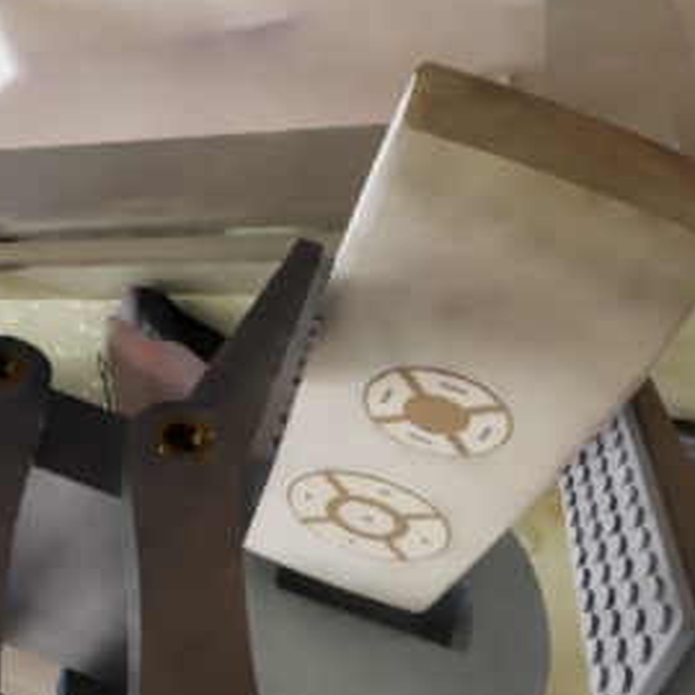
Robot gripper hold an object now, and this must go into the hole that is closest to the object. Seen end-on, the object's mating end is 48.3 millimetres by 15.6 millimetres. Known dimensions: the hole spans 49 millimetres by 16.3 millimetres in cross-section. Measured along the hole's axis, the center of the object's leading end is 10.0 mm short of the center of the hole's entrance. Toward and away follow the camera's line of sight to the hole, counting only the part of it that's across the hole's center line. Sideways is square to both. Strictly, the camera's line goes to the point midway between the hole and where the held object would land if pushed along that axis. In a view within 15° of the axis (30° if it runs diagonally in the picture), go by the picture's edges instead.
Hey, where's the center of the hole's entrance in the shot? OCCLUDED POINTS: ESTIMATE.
(376, 588)
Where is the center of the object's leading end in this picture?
(331, 555)
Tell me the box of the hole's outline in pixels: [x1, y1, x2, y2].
[272, 525, 474, 655]
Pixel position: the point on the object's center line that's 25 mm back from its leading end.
(359, 507)
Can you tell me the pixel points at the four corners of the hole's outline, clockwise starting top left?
(289, 525), (474, 589), (470, 655), (272, 586)
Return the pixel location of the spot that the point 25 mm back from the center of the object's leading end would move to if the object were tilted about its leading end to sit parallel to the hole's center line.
(359, 494)
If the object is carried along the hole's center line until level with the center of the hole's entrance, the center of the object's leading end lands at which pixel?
(321, 576)
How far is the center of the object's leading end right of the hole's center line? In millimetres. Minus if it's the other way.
-13
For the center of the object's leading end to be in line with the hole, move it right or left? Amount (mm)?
13 mm right
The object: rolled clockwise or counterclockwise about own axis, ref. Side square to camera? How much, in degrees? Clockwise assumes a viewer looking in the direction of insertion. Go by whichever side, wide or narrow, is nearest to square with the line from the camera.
16° counterclockwise
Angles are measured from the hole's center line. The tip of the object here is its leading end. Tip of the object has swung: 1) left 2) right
1
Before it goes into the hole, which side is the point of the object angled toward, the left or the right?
It's angled toward the left.
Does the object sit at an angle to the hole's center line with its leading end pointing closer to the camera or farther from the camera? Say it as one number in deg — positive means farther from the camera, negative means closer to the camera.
6
